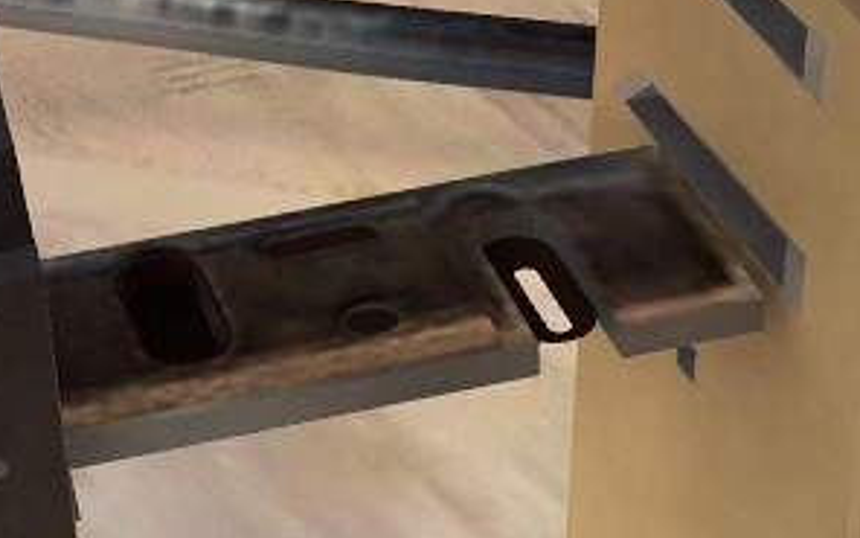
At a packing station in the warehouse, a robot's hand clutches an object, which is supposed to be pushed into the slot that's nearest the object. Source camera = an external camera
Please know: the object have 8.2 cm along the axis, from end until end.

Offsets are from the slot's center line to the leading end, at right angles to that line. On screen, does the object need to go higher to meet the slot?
Yes

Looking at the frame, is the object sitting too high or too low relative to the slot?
Too low

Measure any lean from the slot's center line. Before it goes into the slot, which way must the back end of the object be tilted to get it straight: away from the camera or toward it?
The back end must be tilted 5° toward the camera.

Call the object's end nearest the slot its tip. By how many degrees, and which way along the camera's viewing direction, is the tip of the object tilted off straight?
5° toward the camera
